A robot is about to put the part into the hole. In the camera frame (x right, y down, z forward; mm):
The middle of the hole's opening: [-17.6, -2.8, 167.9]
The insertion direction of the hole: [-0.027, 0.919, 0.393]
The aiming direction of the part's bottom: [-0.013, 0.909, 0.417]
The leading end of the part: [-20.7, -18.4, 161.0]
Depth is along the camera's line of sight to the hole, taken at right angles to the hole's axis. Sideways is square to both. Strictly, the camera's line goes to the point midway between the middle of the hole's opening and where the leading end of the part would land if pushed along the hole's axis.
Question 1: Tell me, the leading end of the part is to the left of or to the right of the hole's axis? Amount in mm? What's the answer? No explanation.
3 mm left

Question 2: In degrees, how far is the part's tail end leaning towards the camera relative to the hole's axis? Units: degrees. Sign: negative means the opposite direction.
1

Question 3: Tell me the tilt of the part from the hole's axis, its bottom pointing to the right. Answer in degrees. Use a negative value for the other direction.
1
